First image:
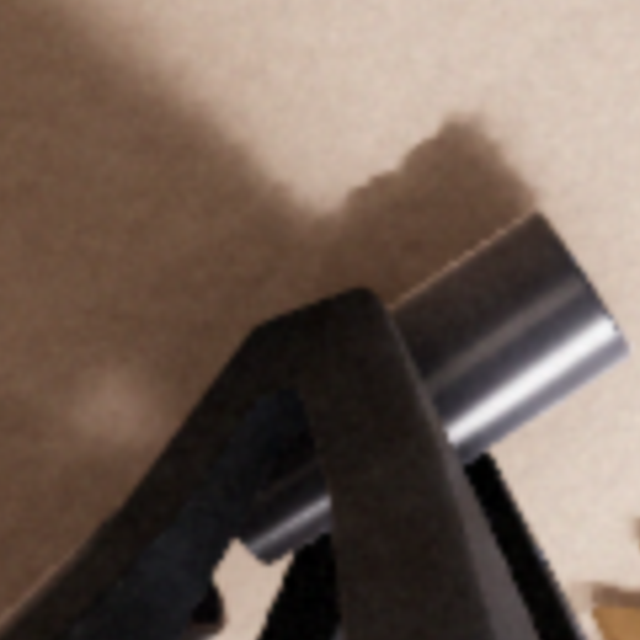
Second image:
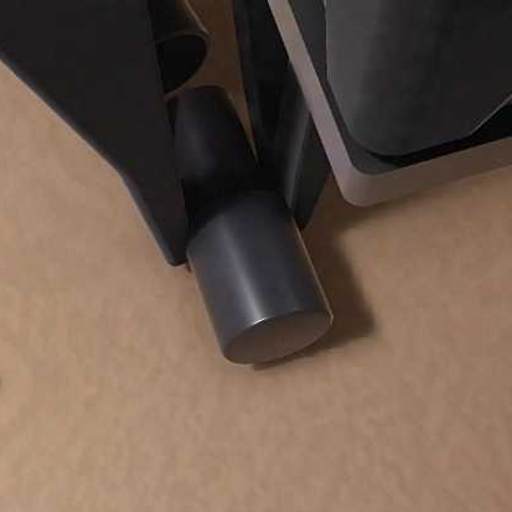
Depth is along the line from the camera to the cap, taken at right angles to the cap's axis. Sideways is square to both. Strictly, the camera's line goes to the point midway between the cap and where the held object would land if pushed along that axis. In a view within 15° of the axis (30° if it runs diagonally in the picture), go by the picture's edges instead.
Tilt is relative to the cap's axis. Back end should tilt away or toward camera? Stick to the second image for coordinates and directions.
away
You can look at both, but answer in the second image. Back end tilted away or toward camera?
toward
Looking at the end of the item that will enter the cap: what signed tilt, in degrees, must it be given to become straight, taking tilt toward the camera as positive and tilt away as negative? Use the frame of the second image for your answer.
5°
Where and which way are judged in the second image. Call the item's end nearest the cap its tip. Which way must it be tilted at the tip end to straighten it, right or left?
left
